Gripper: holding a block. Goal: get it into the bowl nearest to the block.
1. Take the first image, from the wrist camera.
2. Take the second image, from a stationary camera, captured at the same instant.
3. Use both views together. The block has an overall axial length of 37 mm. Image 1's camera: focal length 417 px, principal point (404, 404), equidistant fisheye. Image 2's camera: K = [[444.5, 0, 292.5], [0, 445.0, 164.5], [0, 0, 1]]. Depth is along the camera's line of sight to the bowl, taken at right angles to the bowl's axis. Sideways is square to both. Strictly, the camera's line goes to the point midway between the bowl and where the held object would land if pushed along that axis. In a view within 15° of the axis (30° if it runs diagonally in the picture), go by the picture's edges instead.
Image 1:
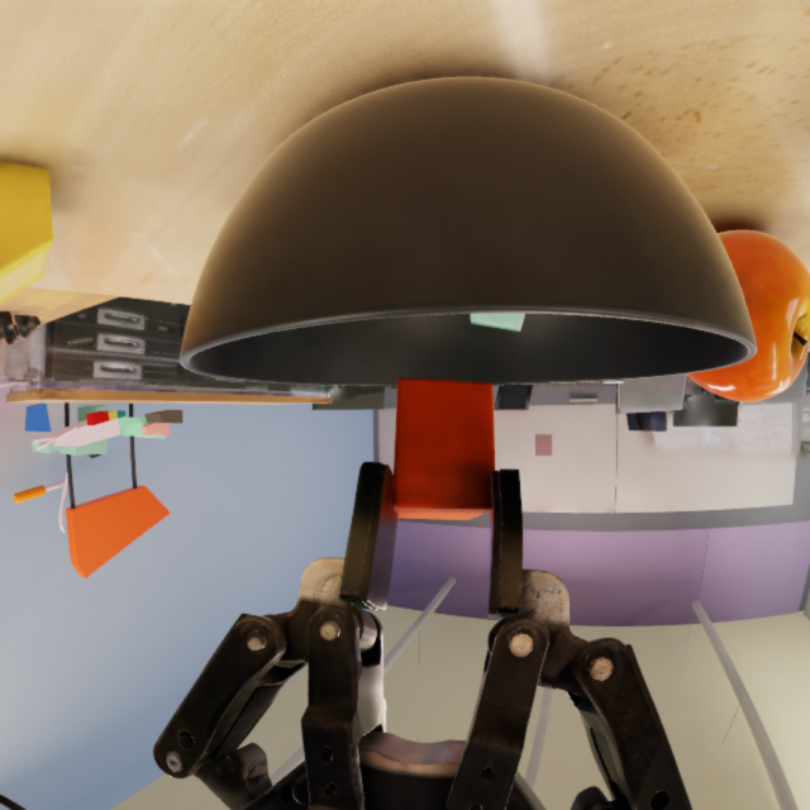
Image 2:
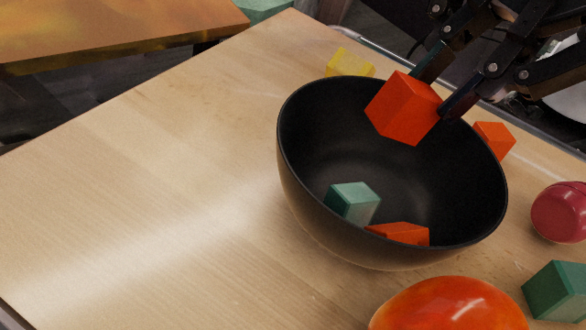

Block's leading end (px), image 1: (439, 401)
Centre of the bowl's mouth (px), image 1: (468, 371)
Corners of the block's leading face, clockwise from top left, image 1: (398, 376), (493, 381), (470, 420), (396, 416)
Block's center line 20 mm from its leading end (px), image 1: (438, 461)
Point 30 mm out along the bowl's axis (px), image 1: (469, 465)
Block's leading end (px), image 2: (389, 128)
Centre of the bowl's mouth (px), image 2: (394, 147)
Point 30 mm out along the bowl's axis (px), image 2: (411, 115)
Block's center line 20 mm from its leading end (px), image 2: (407, 107)
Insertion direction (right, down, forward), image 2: [-0.23, 0.68, 0.69]
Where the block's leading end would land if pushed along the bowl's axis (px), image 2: (384, 138)
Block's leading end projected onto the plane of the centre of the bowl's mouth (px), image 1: (438, 372)
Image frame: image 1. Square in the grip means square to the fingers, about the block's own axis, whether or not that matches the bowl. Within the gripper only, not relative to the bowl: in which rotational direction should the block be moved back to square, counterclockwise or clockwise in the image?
Counterclockwise
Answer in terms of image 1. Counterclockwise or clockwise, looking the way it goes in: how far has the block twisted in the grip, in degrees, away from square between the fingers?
clockwise, 12 degrees
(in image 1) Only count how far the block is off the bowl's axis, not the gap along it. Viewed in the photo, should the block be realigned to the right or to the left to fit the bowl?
Right
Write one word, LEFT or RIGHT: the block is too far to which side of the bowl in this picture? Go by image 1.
LEFT
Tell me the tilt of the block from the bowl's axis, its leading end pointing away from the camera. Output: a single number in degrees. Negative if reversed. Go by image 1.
+20
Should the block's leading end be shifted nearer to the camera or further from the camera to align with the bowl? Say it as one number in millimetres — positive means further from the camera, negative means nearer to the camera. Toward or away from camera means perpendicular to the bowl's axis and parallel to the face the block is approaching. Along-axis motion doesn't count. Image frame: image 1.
-3
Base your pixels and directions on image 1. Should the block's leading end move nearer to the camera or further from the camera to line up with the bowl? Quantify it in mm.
3 mm nearer
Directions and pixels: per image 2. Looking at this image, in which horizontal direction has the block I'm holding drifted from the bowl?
To the left.
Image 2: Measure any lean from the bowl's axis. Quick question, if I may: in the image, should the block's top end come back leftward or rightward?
It should come back 12° leftward.
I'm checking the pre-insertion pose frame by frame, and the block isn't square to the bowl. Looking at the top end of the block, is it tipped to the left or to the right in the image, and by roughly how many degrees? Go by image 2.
To the right, about 12°
